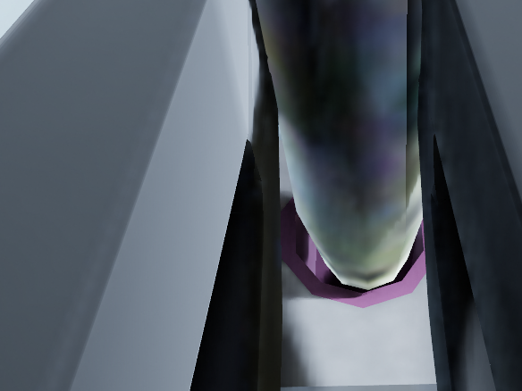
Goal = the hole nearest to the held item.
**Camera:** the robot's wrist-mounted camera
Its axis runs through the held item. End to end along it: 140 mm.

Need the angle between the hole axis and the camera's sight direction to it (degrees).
30.9
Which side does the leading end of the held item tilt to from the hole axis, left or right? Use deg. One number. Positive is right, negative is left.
3.9
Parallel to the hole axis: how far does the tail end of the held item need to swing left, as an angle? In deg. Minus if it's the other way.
-3.9
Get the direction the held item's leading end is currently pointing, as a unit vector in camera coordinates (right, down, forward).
[0.05, 0.50, 0.86]
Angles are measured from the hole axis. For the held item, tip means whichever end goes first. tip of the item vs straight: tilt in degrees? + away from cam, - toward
+8.3°
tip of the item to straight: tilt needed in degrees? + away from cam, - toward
-8.3°
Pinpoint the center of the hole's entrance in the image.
(358, 231)
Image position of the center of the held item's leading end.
(365, 247)
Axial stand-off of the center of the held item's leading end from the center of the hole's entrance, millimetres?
2.6 mm
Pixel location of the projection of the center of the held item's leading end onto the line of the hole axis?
(360, 214)
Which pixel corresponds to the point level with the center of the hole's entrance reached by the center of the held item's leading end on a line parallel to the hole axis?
(363, 264)
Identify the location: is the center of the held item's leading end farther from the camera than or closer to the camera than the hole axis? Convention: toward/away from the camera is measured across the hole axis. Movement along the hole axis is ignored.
Closer
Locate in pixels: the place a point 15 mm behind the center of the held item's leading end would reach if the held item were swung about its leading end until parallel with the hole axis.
(377, 130)
